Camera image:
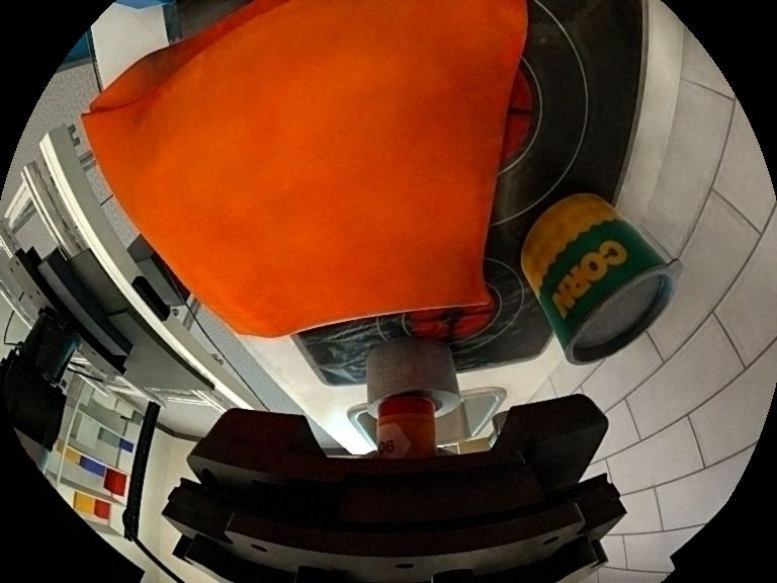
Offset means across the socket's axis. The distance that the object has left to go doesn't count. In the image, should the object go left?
No
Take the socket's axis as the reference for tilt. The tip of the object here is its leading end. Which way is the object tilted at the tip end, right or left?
Right
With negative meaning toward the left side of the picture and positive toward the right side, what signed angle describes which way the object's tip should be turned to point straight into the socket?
-4°
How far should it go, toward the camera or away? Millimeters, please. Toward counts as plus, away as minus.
-12.6 mm
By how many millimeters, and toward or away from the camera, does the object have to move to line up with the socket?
12.6 mm away from the camera.
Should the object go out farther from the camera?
Yes
